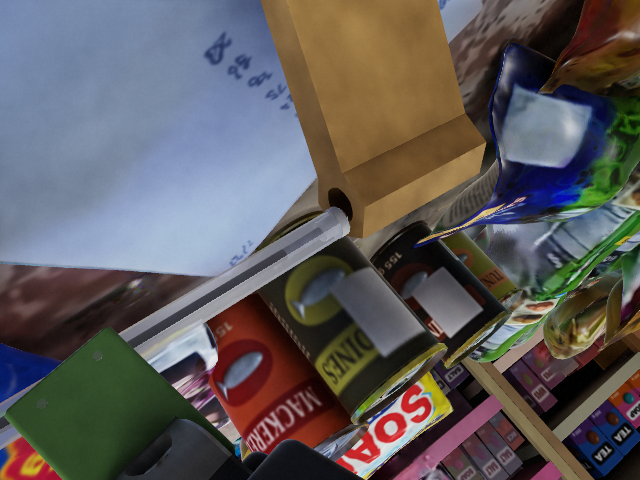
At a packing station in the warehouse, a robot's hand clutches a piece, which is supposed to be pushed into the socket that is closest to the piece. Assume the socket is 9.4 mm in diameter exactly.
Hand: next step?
Swing the piece's rear end 2.6 degrees up in the image, pivoting on its leading end. Move the piece 0.33 cm up in the image and 0.16 cm closer to the camera. Then guide it straight in.
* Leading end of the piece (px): (341, 219)
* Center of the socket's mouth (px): (340, 205)
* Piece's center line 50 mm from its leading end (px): (164, 326)
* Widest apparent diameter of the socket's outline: 38 px
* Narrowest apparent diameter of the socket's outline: 20 px
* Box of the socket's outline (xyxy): [328, 187, 352, 222]
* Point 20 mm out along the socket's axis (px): (274, 239)
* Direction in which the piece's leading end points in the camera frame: [0.76, -0.47, 0.44]
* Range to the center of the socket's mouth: 14.6 cm
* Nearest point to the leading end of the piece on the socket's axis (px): (338, 206)
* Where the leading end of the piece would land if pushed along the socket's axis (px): (343, 218)
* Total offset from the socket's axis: 0.36 cm
